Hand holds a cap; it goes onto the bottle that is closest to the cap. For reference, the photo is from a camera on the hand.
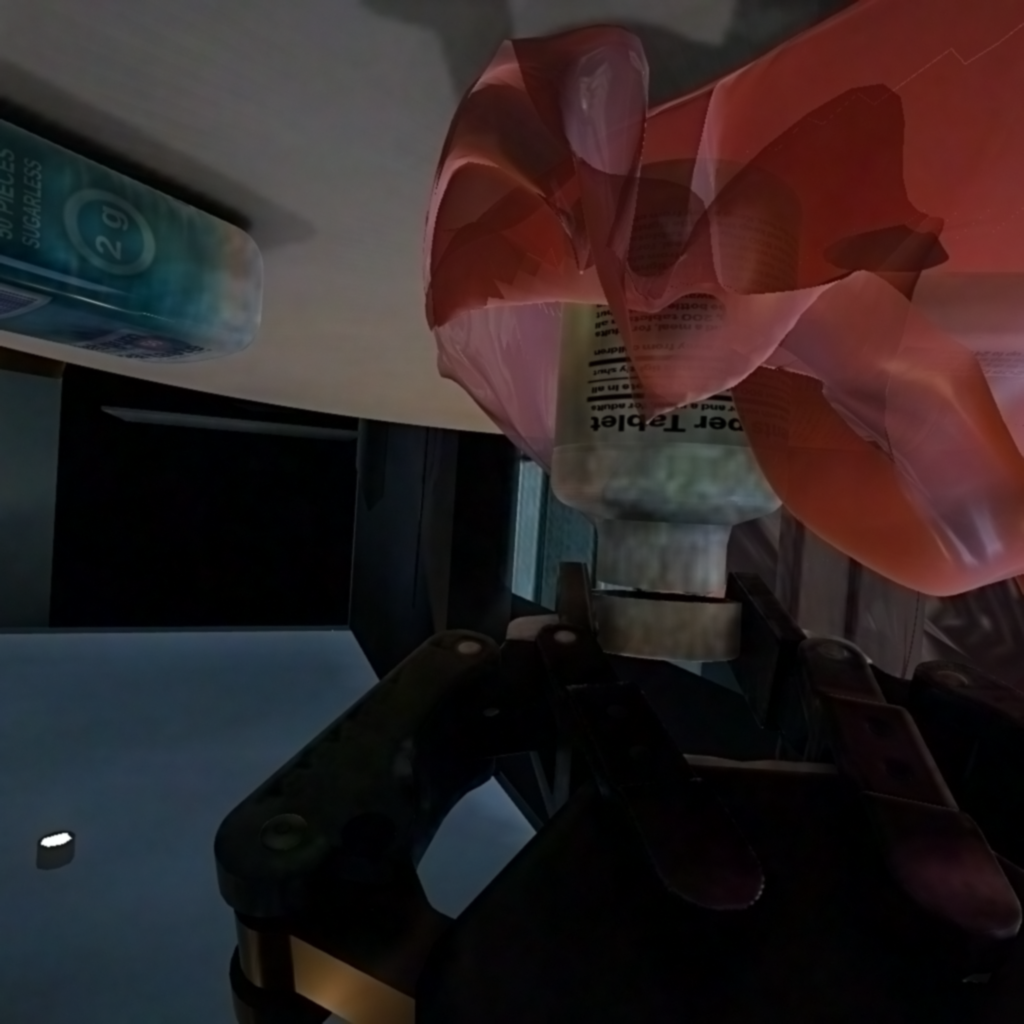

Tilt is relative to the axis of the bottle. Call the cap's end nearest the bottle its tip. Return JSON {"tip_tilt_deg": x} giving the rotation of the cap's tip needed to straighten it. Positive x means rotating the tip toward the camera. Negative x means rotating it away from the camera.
{"tip_tilt_deg": 4}
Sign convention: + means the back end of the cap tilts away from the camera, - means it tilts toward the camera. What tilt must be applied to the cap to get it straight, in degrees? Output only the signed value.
+4
